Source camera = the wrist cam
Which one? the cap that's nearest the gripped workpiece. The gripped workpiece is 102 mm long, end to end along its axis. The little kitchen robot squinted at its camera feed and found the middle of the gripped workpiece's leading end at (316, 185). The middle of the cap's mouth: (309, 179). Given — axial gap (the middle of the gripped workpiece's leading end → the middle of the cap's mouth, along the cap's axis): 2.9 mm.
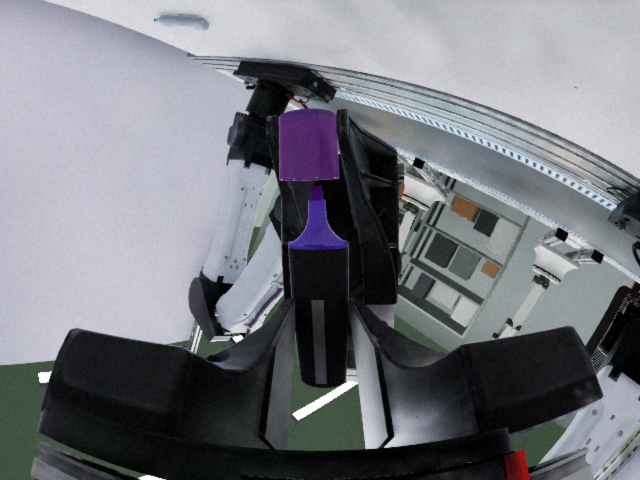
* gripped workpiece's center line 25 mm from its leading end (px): (318, 240)
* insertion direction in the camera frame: [-0.03, -0.99, -0.12]
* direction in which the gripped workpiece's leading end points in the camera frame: [-0.03, -0.99, -0.16]
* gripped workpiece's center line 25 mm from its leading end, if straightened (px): (318, 240)
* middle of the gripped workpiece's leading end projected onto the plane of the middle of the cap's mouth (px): (316, 178)
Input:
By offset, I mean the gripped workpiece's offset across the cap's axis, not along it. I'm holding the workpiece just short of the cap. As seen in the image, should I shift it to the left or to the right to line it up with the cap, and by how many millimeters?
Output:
To the left, 3.1 mm
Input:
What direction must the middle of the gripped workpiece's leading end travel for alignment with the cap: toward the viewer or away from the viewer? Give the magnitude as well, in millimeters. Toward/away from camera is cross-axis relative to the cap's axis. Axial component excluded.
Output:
Unclear from this view: probably between 3.0 mm toward and 22.0 mm away. I'd look again from closer, or from another side.
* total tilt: 2°
